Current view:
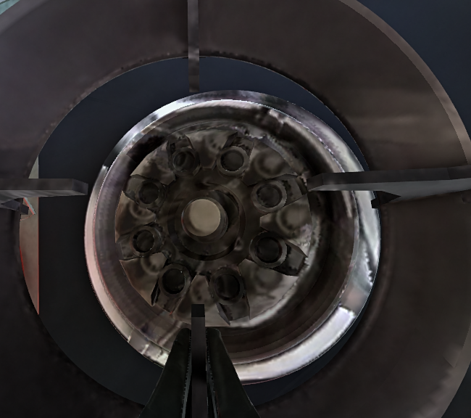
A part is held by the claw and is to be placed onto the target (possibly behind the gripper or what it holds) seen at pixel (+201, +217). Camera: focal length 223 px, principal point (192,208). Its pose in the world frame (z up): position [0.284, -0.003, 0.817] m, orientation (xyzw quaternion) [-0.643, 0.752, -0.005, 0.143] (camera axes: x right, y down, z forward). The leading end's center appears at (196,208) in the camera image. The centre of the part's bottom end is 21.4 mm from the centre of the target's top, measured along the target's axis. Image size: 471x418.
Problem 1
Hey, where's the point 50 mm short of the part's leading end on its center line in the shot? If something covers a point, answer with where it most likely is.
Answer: (195,180)

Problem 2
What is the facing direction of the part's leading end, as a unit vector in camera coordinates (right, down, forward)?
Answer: [0.03, 0.21, 0.98]

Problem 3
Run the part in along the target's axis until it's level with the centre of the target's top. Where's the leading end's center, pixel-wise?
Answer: (202,214)

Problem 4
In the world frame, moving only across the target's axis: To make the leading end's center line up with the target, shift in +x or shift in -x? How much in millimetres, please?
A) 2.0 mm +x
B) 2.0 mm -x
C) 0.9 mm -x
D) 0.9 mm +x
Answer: B

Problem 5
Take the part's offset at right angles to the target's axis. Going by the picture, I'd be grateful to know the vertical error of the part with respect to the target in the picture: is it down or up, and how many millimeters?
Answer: Up, 2.1 mm

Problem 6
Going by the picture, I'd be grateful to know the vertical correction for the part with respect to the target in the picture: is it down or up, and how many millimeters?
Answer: Down, 2.1 mm

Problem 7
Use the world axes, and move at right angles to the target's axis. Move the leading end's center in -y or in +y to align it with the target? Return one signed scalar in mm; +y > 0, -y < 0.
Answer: 0.9

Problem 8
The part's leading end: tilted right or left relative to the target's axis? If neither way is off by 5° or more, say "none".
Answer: left

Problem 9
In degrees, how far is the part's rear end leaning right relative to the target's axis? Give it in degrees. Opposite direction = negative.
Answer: 10.4

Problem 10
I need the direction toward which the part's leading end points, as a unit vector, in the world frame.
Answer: [0.01, 0.18, -0.98]

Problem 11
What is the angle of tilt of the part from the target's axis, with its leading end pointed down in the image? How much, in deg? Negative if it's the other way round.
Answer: 1.1

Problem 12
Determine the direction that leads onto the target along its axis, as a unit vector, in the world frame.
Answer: [0.00, 0.00, -1.00]
